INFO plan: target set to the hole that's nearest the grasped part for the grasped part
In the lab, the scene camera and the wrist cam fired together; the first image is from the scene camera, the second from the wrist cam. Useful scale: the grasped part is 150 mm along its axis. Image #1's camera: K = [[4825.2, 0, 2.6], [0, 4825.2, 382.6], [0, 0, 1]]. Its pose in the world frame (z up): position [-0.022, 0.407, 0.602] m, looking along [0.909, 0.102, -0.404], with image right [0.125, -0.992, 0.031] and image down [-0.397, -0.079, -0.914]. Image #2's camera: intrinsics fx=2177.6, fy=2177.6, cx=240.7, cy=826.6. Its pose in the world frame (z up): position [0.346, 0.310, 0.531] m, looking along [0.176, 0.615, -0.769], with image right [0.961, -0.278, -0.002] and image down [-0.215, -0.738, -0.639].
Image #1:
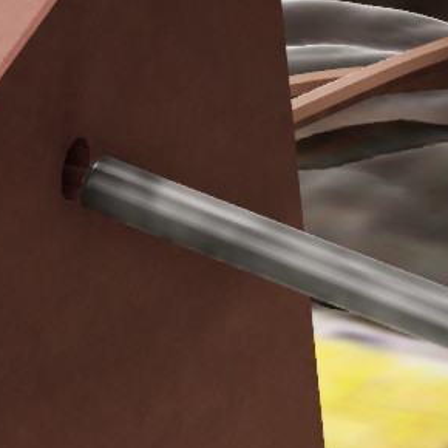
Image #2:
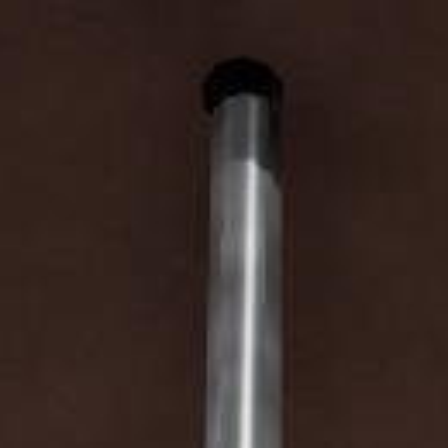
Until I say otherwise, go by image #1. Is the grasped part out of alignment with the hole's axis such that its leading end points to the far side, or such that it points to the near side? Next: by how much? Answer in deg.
Near side, 7°
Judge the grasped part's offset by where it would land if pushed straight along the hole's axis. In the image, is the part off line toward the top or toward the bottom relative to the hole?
Toward the bottom
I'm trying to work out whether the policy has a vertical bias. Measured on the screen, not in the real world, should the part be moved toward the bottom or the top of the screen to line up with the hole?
Top
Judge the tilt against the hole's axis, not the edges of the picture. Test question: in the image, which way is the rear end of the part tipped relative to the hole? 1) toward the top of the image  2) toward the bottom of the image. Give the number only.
2
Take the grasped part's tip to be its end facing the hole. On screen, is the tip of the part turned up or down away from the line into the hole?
up
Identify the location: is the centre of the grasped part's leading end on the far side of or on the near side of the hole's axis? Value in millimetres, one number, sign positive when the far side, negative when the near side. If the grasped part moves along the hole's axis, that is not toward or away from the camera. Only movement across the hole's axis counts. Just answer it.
+0.6
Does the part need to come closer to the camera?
Yes.
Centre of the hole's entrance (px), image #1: (75, 169)
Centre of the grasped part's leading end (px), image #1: (89, 179)
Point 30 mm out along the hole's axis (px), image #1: (381, 233)
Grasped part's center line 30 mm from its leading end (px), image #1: (390, 296)
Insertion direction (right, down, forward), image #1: [-0.90, -0.20, 0.39]
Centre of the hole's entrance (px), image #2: (243, 95)
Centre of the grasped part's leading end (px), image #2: (246, 115)
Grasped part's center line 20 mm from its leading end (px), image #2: (244, 327)
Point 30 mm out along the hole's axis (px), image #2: (219, 356)
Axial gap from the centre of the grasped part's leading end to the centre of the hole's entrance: 1.3 mm
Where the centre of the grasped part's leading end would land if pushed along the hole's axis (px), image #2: (247, 106)
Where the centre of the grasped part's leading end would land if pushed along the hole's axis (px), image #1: (76, 177)
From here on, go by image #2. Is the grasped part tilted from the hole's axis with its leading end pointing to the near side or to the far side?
Near side
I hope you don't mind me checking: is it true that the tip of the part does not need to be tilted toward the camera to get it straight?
Yes
